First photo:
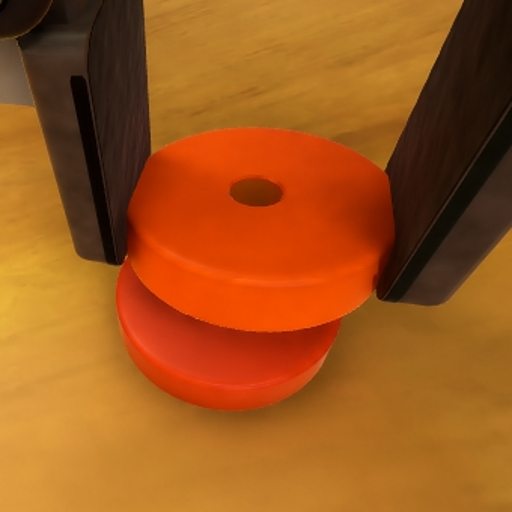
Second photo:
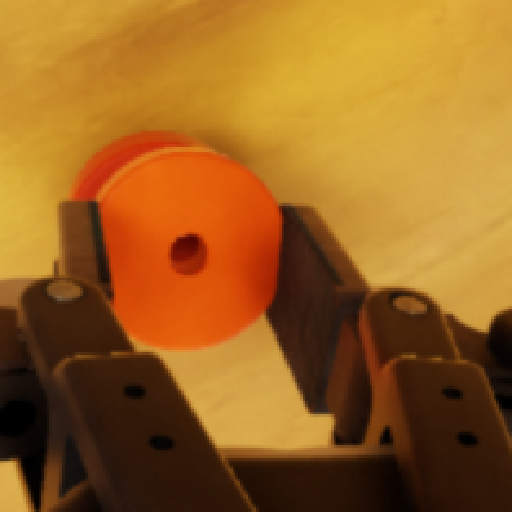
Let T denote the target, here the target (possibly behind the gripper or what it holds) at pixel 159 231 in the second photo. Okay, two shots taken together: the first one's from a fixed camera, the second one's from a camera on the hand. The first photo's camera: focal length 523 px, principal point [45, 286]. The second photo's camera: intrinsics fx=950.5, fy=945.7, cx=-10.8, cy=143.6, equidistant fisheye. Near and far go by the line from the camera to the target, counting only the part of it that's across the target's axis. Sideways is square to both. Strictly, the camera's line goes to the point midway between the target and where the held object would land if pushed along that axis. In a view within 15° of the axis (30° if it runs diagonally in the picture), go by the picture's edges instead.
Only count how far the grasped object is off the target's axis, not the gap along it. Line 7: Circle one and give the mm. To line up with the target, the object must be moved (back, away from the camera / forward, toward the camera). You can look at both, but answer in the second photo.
Back, away from the camera, 0.6 mm
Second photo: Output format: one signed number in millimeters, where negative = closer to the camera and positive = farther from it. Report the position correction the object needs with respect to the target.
0.6
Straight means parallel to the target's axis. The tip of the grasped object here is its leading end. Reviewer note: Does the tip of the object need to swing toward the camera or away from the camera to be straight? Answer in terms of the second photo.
The tip needs to swing 10° toward the camera.
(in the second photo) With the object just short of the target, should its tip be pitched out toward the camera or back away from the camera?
Out toward the camera
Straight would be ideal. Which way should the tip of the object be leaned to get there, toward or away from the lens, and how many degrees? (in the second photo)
Toward the lens, 10°
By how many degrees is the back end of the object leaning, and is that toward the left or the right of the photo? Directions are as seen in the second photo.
5°, toward the right.
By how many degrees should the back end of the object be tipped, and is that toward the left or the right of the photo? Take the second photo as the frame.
5°, toward the left.
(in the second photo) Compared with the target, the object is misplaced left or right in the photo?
Right
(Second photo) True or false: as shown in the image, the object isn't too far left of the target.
True
